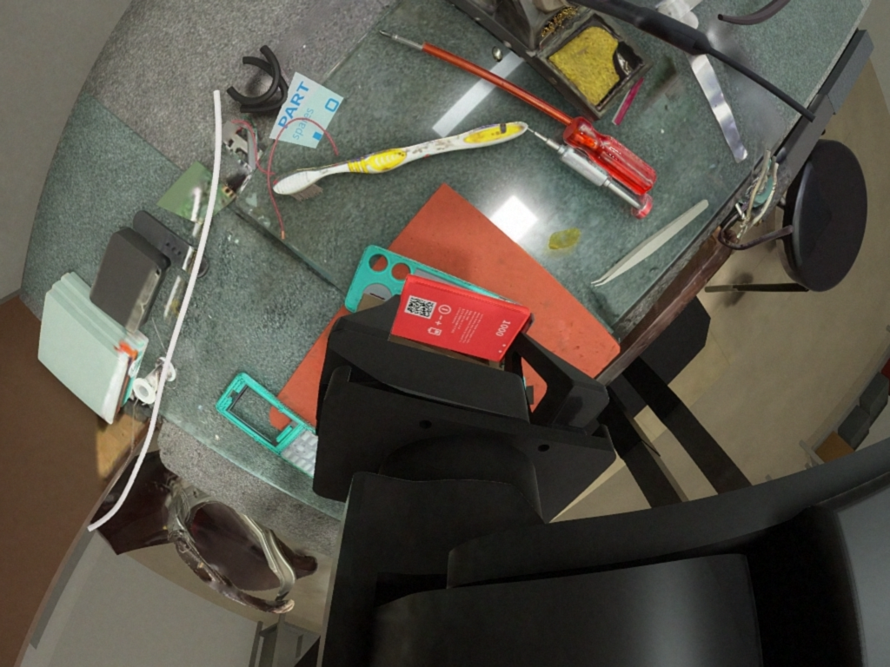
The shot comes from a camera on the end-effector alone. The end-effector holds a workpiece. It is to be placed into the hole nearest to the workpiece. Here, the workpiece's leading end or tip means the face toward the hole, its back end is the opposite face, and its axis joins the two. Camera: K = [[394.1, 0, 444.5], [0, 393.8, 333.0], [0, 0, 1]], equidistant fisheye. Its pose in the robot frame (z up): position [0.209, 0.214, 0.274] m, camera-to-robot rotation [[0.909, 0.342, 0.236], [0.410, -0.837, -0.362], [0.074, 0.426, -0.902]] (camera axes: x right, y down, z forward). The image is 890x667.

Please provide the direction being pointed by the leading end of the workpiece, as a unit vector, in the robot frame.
[0.11, -0.92, -0.37]
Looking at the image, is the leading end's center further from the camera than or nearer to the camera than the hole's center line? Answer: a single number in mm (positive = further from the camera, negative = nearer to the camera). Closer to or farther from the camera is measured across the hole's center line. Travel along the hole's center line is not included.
-7.3
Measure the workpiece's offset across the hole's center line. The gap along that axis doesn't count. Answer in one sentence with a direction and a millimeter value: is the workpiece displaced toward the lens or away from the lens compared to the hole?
It is displaced 7.3 mm toward the lens.
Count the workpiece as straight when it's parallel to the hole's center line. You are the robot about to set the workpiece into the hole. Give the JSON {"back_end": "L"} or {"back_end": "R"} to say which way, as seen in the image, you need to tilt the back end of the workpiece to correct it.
{"back_end": "R"}
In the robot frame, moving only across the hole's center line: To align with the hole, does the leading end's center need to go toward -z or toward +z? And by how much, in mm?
8.9 mm -z
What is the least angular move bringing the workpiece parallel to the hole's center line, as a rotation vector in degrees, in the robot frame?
[-7, 2, -6]
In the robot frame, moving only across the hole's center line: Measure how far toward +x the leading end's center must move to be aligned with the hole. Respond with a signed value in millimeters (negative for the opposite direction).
-5.0
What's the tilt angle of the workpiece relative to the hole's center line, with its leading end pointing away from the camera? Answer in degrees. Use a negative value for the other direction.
9
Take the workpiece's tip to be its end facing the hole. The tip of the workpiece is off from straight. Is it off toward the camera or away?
away
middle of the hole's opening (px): (437, 339)
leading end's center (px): (447, 347)
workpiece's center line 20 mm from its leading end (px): (458, 324)
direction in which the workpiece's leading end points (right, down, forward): [-0.30, 0.65, 0.70]
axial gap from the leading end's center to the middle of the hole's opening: 4.4 mm
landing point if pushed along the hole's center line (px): (444, 352)
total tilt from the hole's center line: 10 deg
